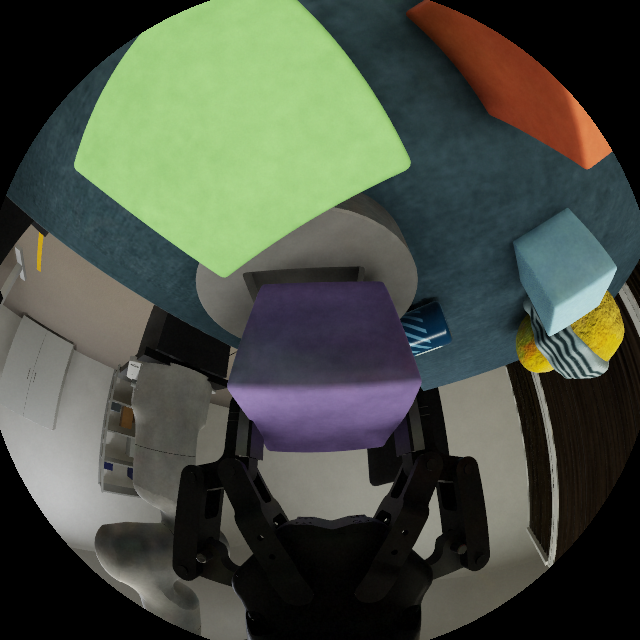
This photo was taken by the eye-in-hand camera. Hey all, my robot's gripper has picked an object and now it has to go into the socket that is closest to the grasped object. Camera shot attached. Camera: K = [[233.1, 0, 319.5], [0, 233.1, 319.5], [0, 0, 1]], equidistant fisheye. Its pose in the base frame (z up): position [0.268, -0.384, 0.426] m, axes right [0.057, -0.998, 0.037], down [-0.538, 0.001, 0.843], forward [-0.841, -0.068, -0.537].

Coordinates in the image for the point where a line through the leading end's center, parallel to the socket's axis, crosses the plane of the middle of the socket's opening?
[322, 305]

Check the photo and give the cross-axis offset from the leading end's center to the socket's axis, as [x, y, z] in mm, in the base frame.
[-0.6, 10.7, 0.0]

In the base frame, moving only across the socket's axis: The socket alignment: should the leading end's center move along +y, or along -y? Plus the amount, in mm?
10.7 mm +y

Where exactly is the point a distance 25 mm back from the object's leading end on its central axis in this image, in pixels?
[324, 356]

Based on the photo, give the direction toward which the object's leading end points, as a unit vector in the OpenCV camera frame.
[-0.01, -0.64, 0.77]

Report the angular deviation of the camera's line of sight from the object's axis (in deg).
42

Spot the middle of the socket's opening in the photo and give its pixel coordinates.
[306, 305]

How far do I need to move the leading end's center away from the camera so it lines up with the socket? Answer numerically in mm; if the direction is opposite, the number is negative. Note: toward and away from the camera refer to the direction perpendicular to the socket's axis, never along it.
0.0

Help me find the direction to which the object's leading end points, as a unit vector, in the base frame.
[-0.30, -0.04, -0.95]

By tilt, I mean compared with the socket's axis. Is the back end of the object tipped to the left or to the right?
left

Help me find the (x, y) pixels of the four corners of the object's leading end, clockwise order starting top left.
[261, 283], [383, 280], [369, 360], [278, 362]

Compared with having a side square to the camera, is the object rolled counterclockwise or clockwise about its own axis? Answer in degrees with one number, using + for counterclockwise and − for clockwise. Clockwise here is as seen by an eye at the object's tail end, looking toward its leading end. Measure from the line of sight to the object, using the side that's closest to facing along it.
0

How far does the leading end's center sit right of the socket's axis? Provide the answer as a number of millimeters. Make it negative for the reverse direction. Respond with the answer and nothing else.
10.7

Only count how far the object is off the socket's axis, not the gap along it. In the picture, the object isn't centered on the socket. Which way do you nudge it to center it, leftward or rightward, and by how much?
Leftward, 10.7 mm

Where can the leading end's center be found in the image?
[323, 327]

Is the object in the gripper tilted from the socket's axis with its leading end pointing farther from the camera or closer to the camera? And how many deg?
18 degrees farther

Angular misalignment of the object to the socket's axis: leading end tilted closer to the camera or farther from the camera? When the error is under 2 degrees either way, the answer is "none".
farther
